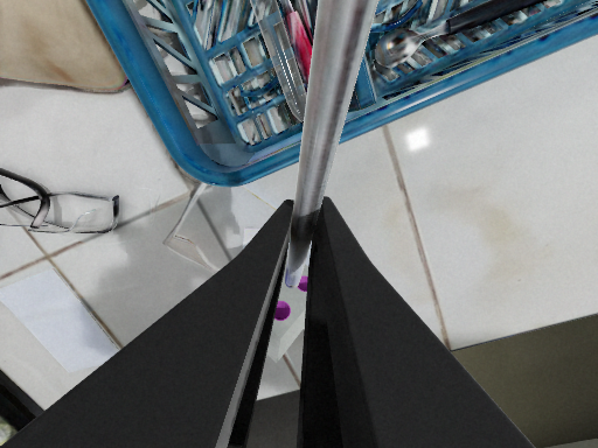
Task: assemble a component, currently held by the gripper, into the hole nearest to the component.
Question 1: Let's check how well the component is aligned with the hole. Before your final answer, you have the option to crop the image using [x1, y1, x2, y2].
[220, 220, 350, 350]
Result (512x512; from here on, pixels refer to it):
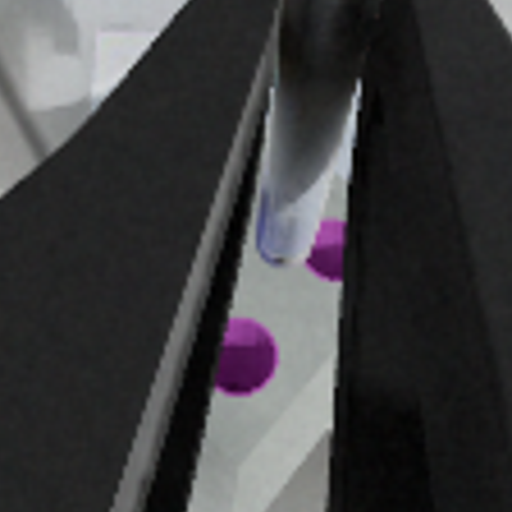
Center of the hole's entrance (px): (239, 355)
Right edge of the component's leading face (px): (313, 245)
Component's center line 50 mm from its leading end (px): (327, 19)
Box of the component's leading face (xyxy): [255, 212, 313, 269]
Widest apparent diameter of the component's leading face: 59 px
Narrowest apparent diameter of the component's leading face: 56 px
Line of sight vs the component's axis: 21 degrees
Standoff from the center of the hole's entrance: 0.0398 m
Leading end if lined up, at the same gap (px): (257, 218)
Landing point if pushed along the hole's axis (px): (260, 376)
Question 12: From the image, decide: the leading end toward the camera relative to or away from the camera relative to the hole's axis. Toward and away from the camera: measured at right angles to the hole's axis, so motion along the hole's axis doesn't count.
Toward
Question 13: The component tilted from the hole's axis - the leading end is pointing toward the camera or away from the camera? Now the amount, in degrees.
Away, 12 degrees
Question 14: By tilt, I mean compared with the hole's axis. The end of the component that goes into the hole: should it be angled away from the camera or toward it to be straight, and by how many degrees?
Toward the camera, 12°
